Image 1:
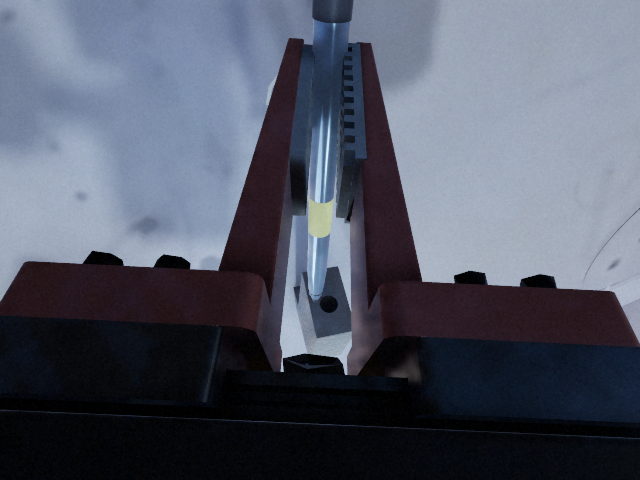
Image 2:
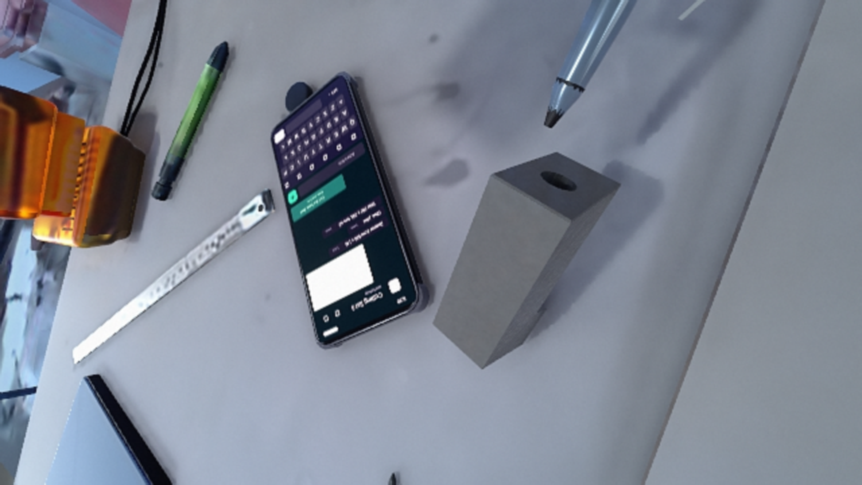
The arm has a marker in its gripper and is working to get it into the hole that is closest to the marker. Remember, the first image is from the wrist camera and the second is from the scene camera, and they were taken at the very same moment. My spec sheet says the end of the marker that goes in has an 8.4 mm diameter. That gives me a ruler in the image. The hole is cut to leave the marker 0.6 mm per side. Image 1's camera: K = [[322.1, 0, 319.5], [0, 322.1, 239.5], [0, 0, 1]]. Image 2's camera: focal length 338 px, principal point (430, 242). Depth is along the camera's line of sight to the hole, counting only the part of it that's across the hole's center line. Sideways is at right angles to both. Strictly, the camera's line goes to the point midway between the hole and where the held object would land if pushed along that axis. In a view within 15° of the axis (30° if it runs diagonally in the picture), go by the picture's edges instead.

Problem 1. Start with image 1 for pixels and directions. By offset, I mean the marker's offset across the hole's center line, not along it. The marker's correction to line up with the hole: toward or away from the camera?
Away

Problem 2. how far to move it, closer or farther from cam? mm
farther, 4.6 mm

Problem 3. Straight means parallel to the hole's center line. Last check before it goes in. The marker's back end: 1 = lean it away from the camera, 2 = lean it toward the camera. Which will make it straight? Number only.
2

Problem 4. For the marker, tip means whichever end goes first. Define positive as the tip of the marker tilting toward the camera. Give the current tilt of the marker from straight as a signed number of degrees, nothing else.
9.9

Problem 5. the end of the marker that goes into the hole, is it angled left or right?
right

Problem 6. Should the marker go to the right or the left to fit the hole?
It should go to the right.
